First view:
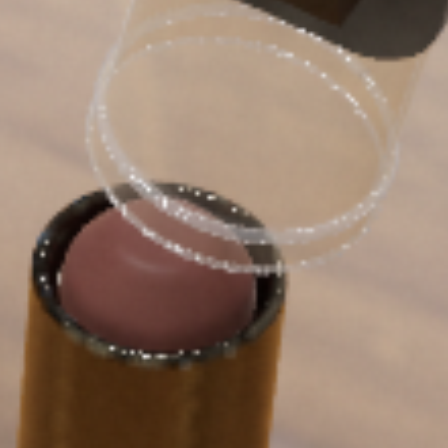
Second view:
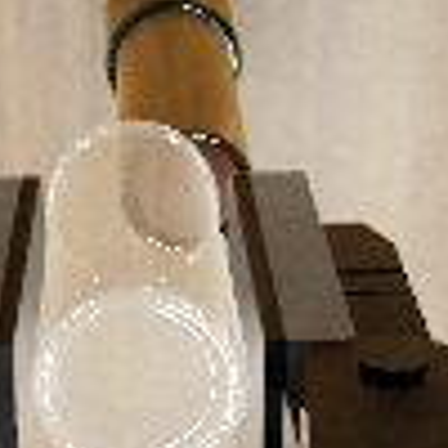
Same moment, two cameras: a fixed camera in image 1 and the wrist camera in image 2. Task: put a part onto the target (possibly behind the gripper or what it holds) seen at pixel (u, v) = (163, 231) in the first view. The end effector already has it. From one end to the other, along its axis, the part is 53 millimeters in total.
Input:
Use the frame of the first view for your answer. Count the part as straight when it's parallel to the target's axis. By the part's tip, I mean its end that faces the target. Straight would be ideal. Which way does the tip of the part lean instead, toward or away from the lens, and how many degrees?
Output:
Away from the lens, 3°
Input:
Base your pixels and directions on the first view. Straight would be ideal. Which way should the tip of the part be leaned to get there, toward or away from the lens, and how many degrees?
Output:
Toward the lens, 3°
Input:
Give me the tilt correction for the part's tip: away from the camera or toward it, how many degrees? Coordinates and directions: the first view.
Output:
Toward the camera, 3°
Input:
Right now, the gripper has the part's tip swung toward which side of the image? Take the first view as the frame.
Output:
Left
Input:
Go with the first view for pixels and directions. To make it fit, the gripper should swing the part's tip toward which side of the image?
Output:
Right
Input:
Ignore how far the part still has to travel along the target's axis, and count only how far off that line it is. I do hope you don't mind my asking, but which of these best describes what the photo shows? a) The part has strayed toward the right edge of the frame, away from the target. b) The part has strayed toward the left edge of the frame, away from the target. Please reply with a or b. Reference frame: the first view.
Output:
a
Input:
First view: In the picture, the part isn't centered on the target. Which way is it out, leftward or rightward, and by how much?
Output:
Rightward, 3.7 mm
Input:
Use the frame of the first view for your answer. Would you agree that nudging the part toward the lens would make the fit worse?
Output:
No
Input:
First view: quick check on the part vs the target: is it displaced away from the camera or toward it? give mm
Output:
away from the camera, 5.1 mm
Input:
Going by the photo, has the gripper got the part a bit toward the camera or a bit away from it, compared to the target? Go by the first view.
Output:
A bit away from the camera, 5.1 mm.
